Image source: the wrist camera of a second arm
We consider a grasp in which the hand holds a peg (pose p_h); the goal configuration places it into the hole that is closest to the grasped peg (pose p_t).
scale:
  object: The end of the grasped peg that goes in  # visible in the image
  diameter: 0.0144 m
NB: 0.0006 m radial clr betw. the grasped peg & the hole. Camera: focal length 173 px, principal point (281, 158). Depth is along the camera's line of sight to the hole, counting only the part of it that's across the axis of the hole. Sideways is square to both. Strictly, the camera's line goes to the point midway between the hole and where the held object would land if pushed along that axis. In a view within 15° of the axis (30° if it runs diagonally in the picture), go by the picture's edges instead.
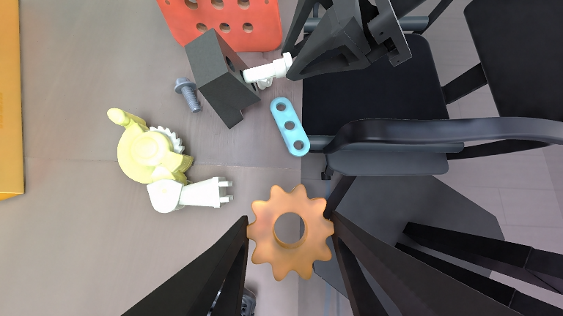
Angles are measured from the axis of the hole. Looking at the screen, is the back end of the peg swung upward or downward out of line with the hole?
downward

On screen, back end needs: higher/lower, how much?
Higher, 12°
